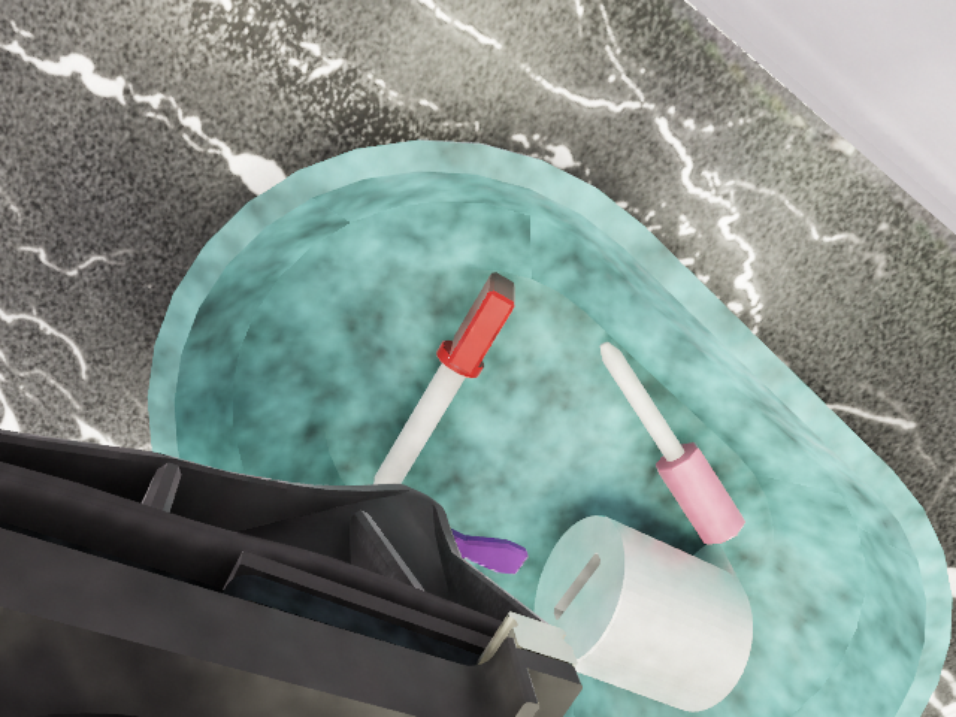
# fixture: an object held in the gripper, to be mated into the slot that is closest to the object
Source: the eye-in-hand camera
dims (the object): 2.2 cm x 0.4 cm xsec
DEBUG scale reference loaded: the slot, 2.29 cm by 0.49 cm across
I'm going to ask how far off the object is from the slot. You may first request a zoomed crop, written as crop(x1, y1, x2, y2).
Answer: crop(430, 517, 630, 717)
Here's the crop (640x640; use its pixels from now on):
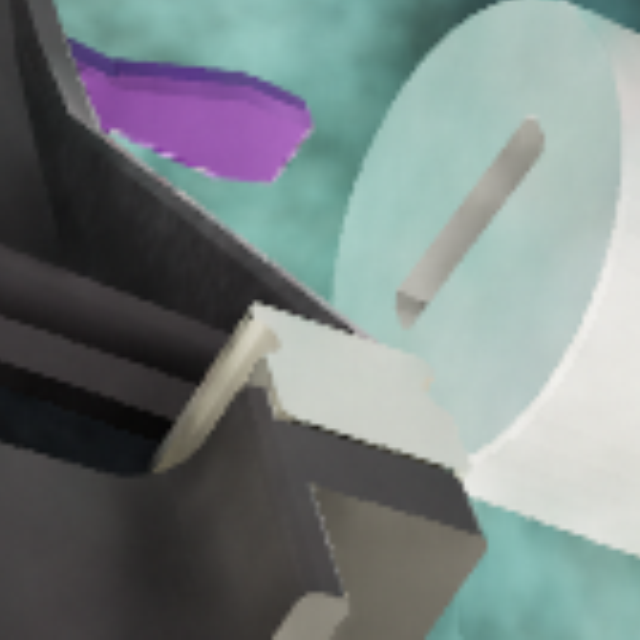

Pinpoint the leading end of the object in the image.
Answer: [245, 212]

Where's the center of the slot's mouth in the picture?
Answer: [468, 223]

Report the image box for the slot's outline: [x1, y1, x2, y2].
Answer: [391, 109, 548, 336]

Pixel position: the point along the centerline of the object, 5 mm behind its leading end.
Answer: [195, 190]

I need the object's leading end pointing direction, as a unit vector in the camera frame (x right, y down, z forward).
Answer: [0.83, 0.46, 0.31]

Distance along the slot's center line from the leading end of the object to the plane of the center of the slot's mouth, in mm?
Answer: 22.6 mm

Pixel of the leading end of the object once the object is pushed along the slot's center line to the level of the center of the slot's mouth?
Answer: [462, 298]

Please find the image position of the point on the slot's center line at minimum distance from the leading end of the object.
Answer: [255, 136]

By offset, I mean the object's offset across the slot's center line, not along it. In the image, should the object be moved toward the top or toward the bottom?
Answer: Top

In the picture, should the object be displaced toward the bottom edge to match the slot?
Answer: No

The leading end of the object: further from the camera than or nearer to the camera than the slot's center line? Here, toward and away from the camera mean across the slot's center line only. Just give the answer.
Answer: Nearer

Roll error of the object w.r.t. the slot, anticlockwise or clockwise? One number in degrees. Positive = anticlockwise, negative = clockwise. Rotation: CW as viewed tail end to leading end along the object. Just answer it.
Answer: +3

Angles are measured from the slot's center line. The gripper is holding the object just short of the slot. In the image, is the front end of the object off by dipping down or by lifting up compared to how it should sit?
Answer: down

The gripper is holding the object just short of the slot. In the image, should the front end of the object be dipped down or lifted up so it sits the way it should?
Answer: up

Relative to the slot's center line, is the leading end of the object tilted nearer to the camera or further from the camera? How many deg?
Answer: 0°

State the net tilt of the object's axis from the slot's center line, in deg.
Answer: 2°
